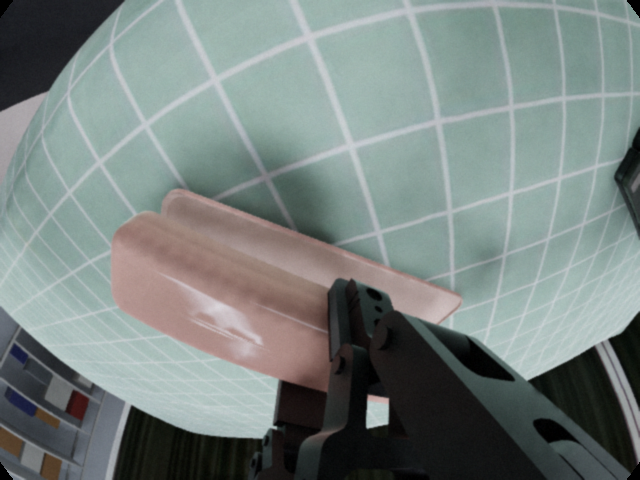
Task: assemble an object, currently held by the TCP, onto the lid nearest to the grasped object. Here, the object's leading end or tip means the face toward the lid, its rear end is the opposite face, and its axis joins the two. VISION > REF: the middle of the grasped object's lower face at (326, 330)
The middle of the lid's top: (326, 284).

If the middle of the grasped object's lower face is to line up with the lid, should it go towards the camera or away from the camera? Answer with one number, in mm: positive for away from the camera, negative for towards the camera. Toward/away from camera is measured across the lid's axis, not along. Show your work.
Leading end at (326, 330), lid at (326, 284)
Gap along the axis ≈ 35.8 mm
Pushed straight on, it lands at (324, 274)
Its miss has a component of 10.8 px towards the camera
Scale that way ≈ 1.24 px/mm
Offset = 10.8 / 1.24 = 8.7 mm
Answer: 8.7
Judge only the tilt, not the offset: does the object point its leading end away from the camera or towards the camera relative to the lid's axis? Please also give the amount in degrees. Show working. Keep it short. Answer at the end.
If it were straight, the object would be seen about 58° from end-on
It's seen about 45° from end-on
Its rear end leans 58 - 45 = 13° towards the camera, so its leading end points away from the camera
Answer: away, 13 deg
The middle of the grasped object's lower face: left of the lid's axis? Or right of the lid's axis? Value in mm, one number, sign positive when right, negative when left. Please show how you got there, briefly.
Leading end at (326, 330), lid at (326, 284)
Gap along the axis ≈ 35.8 mm
Pushed straight on, it lands at (324, 274)
Its miss has a component of 1.6 px left
Scale that way ≈ 1.81 px/mm
Offset = 1.6 / 1.81 = 0.9 mm
Answer: -0.9
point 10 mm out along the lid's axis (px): (327, 298)
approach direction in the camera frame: [-0.01, -0.62, 0.78]
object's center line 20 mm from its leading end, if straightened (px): (327, 370)
